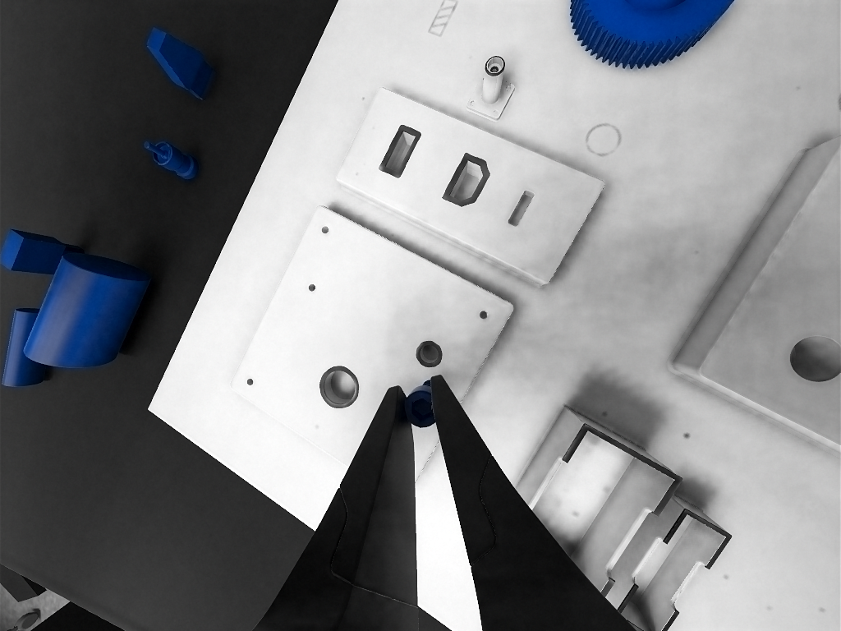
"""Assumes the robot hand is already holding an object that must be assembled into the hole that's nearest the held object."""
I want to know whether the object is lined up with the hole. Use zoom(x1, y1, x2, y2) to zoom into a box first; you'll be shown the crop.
zoom(360, 320, 500, 460)
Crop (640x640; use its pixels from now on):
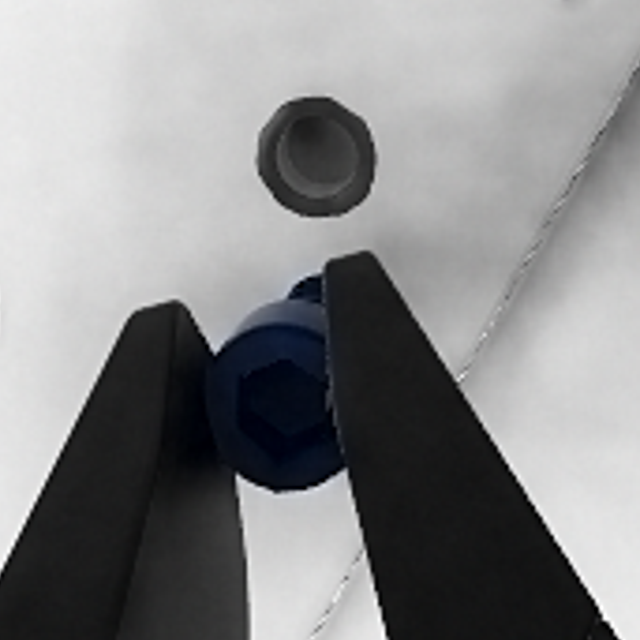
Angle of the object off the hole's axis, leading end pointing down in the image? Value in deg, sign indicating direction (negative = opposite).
2
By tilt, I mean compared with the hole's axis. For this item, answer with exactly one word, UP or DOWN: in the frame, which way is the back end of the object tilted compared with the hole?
UP
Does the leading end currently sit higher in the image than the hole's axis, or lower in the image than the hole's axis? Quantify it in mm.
Lower, 14.6 mm
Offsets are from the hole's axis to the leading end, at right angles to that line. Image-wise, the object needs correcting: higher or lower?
Higher
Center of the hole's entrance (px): (316, 158)
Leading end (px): (324, 313)
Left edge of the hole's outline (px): (274, 157)
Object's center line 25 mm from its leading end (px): (288, 394)
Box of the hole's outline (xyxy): [274, 116, 357, 199]
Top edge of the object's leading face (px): (324, 272)
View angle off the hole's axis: 11 degrees
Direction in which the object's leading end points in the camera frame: [0.15, 0.03, 0.99]
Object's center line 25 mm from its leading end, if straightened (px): (290, 405)
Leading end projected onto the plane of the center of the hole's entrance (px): (330, 297)
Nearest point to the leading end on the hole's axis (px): (309, 167)
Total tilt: 2 degrees
